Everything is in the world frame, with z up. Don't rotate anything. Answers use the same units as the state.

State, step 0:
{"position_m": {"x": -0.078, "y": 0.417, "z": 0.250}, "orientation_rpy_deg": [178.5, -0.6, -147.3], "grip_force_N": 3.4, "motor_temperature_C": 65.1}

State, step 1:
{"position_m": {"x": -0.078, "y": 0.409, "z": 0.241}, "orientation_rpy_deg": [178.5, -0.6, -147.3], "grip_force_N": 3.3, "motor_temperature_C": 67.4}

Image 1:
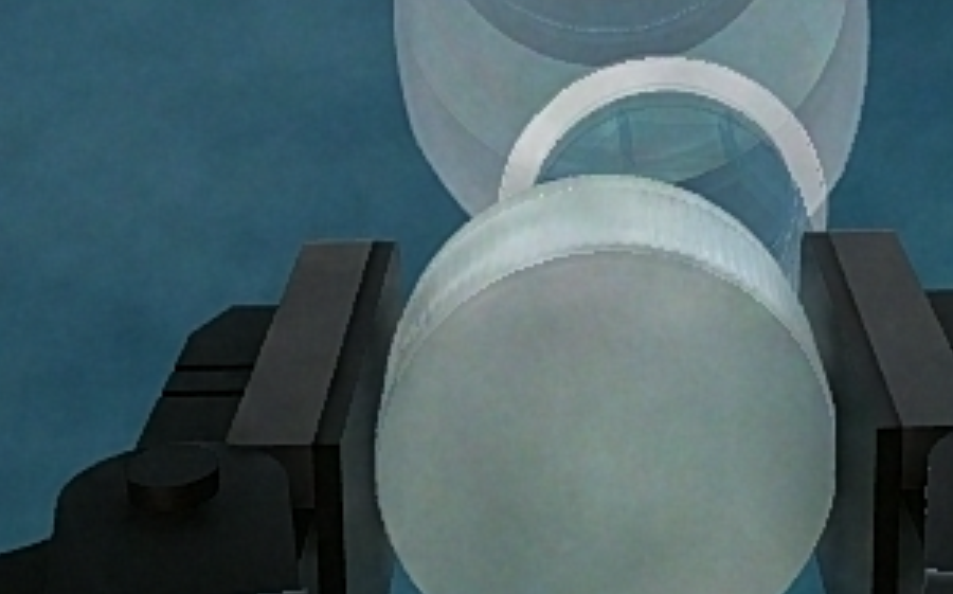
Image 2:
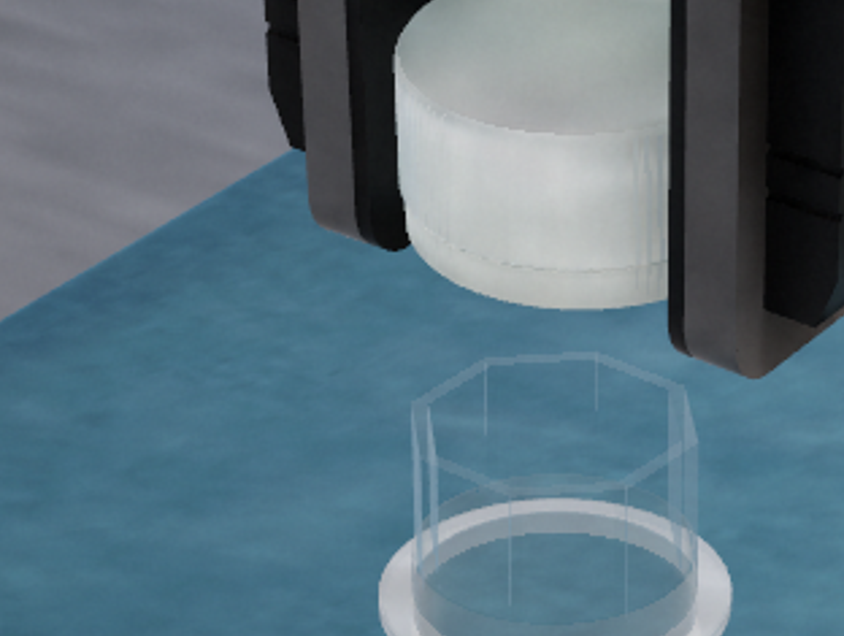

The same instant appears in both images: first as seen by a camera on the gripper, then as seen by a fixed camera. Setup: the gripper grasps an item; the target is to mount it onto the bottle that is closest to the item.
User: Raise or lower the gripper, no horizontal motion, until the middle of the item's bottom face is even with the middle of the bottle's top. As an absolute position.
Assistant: {"x": -0.078, "y": 0.409, "z": 0.217}
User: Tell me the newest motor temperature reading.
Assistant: 67.4 C
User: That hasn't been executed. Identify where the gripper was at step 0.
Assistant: {"x": -0.078, "y": 0.417, "z": 0.250}
